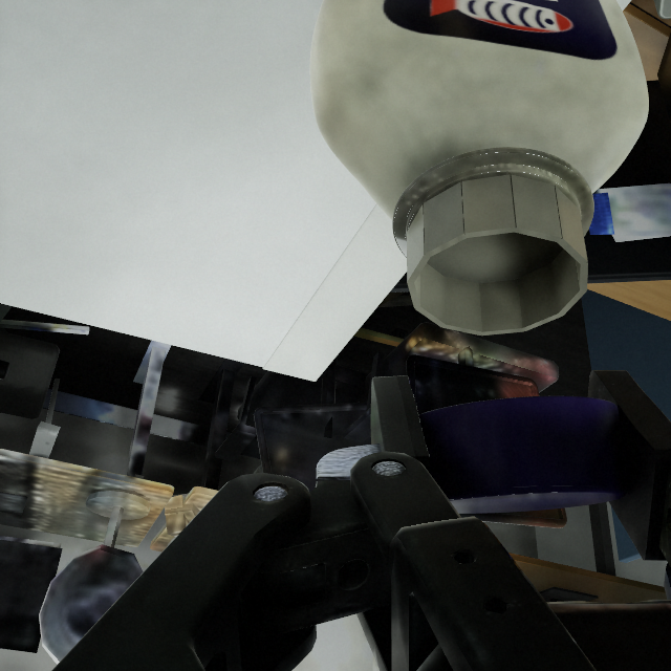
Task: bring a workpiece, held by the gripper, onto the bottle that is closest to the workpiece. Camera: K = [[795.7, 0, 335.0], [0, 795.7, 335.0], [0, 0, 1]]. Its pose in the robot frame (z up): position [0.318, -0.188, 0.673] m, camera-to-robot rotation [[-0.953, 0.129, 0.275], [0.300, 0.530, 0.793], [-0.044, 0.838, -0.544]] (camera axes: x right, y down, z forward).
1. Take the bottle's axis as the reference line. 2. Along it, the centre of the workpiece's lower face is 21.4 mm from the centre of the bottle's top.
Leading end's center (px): [508, 416]
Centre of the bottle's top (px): [497, 286]
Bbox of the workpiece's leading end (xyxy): [405, 393, 617, 435]
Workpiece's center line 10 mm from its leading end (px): [513, 467]
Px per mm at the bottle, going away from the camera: 3.0
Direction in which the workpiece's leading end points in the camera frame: [-0.03, -0.96, 0.29]
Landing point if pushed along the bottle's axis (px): [501, 326]
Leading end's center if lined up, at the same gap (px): [505, 381]
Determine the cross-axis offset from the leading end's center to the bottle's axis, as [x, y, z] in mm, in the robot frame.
[-1.2, -14.2, 0.0]
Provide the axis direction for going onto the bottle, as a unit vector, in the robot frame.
[0.00, 0.00, -1.00]
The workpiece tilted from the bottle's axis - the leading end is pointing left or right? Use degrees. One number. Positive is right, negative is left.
-1
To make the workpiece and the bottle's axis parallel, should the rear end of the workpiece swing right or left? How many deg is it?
1° left
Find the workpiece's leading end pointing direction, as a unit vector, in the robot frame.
[-0.01, -0.28, -0.96]
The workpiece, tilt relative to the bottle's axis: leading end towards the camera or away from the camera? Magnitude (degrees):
16° towards
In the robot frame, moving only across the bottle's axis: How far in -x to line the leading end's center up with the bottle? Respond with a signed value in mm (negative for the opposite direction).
1
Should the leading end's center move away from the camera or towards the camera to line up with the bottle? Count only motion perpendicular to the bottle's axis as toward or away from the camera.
Towards
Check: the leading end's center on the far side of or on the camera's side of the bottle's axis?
Far side
